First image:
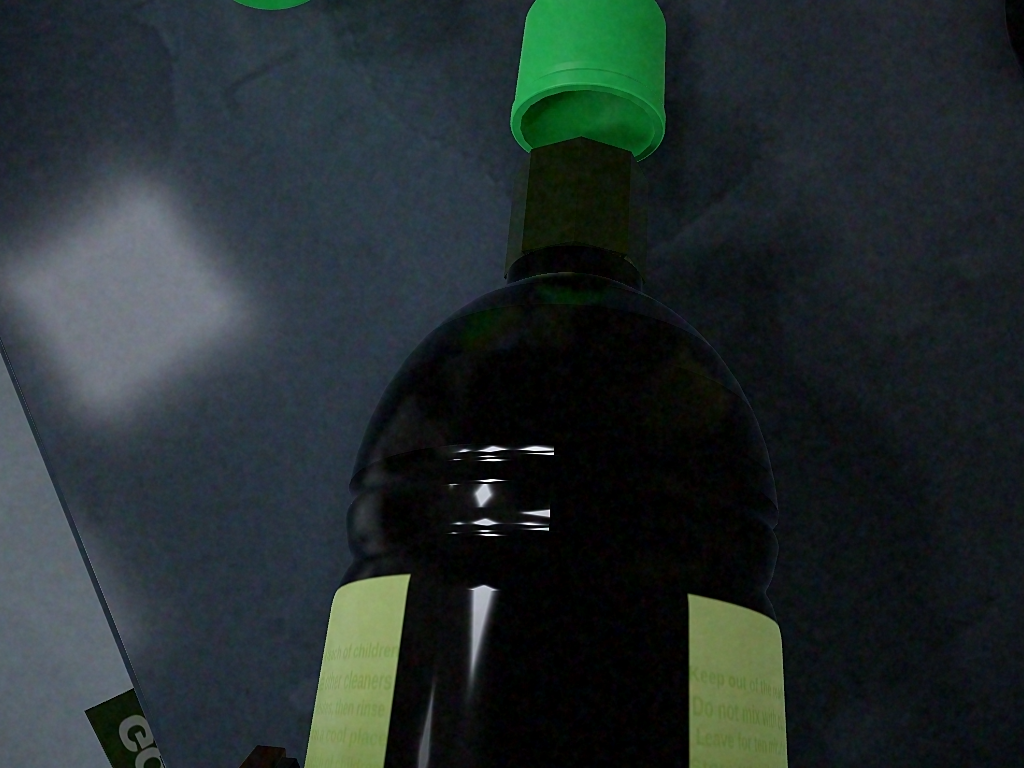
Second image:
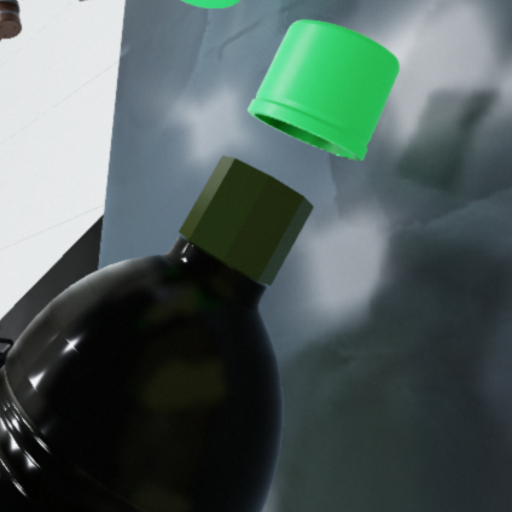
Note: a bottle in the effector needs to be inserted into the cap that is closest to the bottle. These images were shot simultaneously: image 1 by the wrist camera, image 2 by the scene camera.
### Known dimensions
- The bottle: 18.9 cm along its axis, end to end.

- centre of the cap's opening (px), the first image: (586, 131)
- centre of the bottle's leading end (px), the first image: (580, 181)
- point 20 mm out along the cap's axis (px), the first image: (579, 222)
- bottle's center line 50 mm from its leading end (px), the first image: (565, 431)
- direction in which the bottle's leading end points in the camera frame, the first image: [0.08, -0.91, 0.40]
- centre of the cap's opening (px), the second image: (303, 135)
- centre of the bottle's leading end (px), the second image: (267, 180)
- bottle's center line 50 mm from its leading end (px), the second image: (164, 367)
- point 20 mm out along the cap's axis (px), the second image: (269, 209)
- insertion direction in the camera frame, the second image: [0.42, -0.91, 0.02]
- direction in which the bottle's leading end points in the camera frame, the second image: [0.50, -0.86, 0.11]
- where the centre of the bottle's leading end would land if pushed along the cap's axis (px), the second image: (291, 129)
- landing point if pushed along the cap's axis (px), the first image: (586, 117)
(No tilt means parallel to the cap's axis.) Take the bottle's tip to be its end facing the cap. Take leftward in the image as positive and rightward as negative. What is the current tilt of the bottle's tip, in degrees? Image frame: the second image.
-4.2°
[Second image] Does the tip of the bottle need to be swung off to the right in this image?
No.
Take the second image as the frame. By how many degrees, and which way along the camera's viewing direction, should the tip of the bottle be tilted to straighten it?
6.1° toward the camera
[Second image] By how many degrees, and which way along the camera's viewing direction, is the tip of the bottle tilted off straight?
6.1° away from the camera
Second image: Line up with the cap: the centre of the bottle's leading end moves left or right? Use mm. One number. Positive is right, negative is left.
3
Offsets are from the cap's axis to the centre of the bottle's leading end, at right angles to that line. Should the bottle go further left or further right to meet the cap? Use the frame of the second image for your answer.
right
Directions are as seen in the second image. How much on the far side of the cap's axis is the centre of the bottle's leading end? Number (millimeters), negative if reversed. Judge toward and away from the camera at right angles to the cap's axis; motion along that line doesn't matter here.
-3
